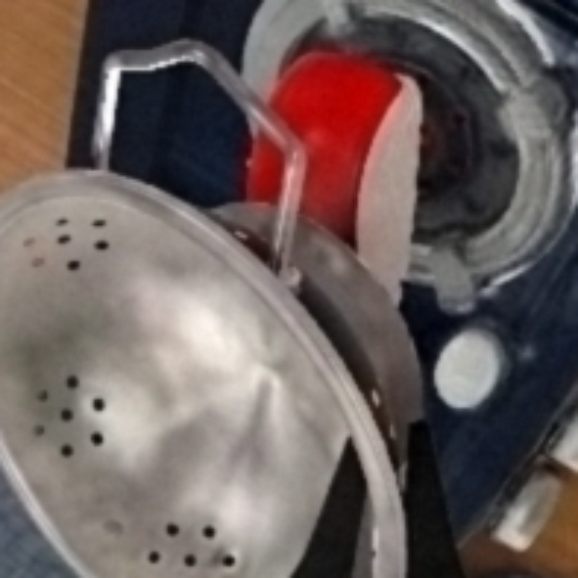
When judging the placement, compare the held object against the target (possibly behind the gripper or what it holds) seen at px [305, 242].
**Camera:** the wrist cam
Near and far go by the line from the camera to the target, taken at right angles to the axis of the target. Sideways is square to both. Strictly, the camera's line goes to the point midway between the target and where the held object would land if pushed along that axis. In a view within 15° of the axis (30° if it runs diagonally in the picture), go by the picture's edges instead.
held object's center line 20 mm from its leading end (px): [218, 403]
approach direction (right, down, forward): [0.48, -0.60, 0.64]
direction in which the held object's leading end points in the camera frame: [0.53, -0.47, 0.71]
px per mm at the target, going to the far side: 3.4
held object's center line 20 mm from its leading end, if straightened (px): [225, 419]
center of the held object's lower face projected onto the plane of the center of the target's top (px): [347, 286]
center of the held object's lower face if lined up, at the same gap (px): [240, 305]
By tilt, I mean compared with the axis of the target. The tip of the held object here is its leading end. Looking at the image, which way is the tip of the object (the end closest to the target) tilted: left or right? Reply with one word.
right
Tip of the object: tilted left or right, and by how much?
Right by 8°
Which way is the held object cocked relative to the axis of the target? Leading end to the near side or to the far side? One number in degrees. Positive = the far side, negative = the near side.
4
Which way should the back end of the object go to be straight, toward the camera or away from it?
Away from the camera, by 4°.
